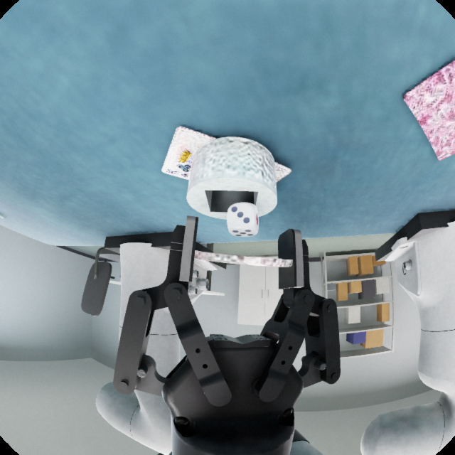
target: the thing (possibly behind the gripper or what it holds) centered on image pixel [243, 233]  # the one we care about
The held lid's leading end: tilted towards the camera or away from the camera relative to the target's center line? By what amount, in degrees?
13° towards
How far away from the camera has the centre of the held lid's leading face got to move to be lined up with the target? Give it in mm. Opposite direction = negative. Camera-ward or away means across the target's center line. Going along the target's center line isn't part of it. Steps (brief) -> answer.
Leading end at (242, 255), target at (243, 233)
Gap along the axis ≈ 14.0 mm
Pushed straight on, it lands at (243, 233)
Its miss has a component of 0.2 px away from the camera
Scale that way ≈ 0.51 px/mm
Offset = 0.2 / 0.51 = 0.4 mm
Answer: -0.4
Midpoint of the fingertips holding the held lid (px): (243, 230)
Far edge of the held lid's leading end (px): (243, 255)
